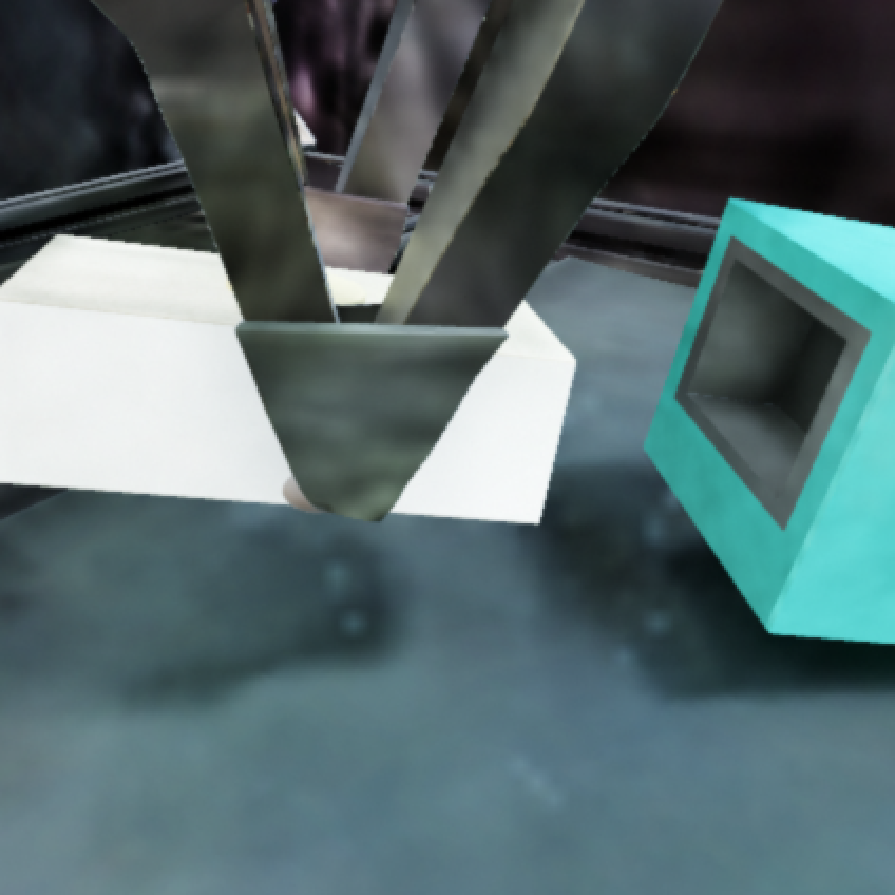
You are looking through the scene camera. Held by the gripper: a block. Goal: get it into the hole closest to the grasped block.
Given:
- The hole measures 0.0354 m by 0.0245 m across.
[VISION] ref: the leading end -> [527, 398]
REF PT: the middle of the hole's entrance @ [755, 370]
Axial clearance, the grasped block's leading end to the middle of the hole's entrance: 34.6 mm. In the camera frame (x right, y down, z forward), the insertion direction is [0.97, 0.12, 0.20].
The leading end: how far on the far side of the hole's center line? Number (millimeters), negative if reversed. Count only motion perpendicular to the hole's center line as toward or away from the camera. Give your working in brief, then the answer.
Leading end at [527, 398], hole at [755, 370]
Gap along the axis ≈ 34.6 mm
Pushed straight in, it lands at [740, 426]
Its miss has a component of 5.2 px away from the camera
Scale that way ≈ 3.44 px/mm
Offset = 5.2 / 3.44 = 1.5 mm
=> 1.5
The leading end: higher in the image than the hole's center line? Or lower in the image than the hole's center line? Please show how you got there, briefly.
Leading end at [527, 398], hole at [755, 370]
Gap along the axis ≈ 34.6 mm
Pushed straight in, it lands at [740, 426]
Its miss has a component of 57.3 px down in the image
Scale that way ≈ 6.57 px/mm
Offset = 57.3 / 6.57 = 8.7 mm
=> Lower
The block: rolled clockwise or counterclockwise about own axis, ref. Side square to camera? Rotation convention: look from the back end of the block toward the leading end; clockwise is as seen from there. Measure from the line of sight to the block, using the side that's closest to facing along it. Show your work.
Across its leading end, its midline runs from [511, 470] to [543, 321]
Square to the camera, that would run from [518, 477] to [535, 317]
So it's rolled about 19° clockwise
=> Clockwise
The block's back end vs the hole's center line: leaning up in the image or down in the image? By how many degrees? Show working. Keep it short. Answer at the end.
Leading end at [527, 398]
50 mm back along its center line: [177, 362]
If it were straight, that would be at [178, 352]
The difference has a component of 10.8 px down in the image
At about 7.31 px/mm, that's 10.8 / 7.31 = 1.5 mm
Its back end leans asin(1.5 / 50) = 2° that way, so its leading end points up in the image
=> Down, 2°
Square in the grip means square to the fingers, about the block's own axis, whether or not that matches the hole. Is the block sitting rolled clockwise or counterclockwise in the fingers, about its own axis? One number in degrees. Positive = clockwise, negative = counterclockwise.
-6
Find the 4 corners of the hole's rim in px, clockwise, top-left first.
[735, 257], [847, 340], [778, 500], [686, 393]
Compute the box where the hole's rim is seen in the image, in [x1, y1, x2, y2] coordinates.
[686, 257, 847, 500]
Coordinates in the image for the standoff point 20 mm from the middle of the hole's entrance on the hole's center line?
[632, 352]
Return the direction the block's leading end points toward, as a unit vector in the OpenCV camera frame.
[0.98, 0.09, 0.18]
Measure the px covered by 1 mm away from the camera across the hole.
3.5
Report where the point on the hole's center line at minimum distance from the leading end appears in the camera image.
[539, 339]
